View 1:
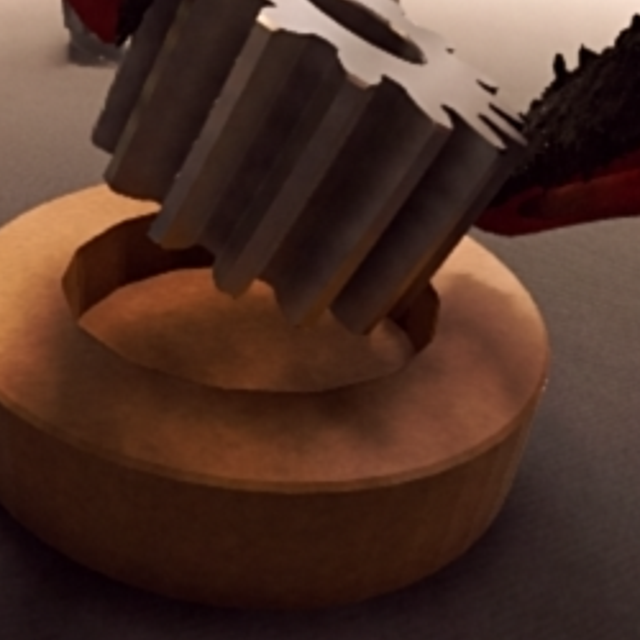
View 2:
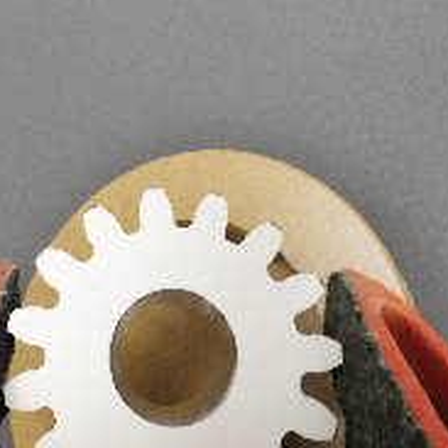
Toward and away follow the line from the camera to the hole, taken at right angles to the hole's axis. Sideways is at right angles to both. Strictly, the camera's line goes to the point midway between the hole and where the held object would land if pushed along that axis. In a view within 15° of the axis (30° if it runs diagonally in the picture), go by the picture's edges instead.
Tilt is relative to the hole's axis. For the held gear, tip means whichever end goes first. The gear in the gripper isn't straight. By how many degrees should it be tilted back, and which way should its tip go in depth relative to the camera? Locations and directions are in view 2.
26°, tip toward the camera

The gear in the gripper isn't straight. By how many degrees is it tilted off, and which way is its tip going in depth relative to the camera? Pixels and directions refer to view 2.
26°, tip away from the camera

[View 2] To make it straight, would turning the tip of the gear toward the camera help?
Yes

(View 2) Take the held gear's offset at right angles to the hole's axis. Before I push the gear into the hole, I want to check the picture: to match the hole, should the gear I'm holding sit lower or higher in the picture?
higher
